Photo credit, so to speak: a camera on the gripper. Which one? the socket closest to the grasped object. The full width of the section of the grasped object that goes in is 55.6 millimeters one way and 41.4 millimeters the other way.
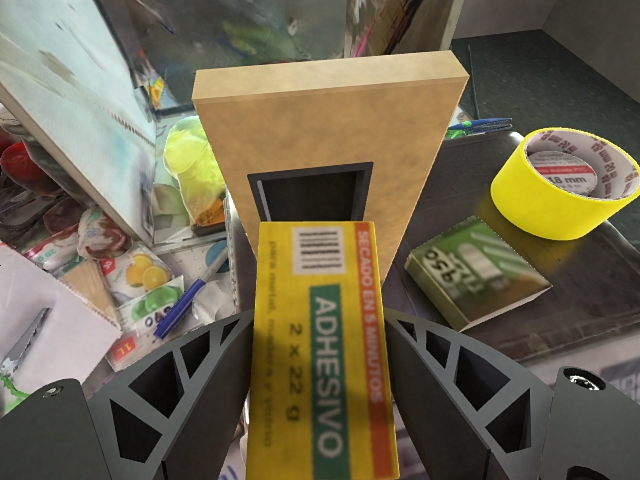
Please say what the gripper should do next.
Tilt the grasped object's back end 5° right and 10° to the near side, pivoting on its leading end. Move the grasped object 0.7 mm right and 2.2 mm to the near side. Then guide it straight in.

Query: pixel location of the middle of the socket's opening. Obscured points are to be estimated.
(313, 218)

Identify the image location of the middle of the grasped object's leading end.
(316, 246)

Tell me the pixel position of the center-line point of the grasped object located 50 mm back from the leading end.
(320, 368)

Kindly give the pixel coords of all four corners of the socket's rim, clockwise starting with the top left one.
(256, 180), (365, 169), (352, 244), (276, 253)

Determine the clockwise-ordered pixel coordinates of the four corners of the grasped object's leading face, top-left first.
(259, 220), (373, 217), (353, 263), (277, 266)

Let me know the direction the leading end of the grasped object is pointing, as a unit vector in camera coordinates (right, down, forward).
[-0.04, -0.93, 0.37]

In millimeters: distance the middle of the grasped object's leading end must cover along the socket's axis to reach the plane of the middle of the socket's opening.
13.9 mm

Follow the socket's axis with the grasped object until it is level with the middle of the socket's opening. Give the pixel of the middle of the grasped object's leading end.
(312, 221)
